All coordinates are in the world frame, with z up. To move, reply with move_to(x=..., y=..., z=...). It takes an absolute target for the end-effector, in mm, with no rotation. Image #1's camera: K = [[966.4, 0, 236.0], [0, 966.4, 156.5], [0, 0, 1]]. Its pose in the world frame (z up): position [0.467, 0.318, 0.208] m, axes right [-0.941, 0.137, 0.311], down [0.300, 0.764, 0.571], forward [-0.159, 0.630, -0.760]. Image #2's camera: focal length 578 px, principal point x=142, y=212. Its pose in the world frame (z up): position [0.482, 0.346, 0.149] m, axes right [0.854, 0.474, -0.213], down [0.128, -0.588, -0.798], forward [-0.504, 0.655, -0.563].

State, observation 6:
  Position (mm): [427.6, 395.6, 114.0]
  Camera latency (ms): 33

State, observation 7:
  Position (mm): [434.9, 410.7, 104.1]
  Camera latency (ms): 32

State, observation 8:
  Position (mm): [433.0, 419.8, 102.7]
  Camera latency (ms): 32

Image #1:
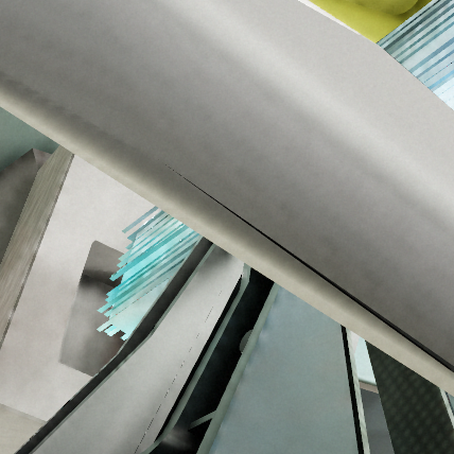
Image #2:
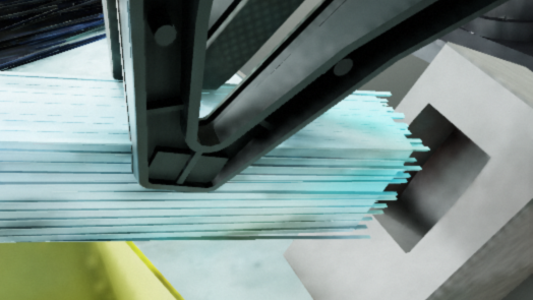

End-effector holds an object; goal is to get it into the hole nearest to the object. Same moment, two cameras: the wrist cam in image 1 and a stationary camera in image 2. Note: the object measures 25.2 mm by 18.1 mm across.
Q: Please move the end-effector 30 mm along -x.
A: move_to(x=403.0, y=419.8, z=102.7)
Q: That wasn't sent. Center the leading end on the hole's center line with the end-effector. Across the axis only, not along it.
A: move_to(x=429.8, y=420.4, z=100.6)
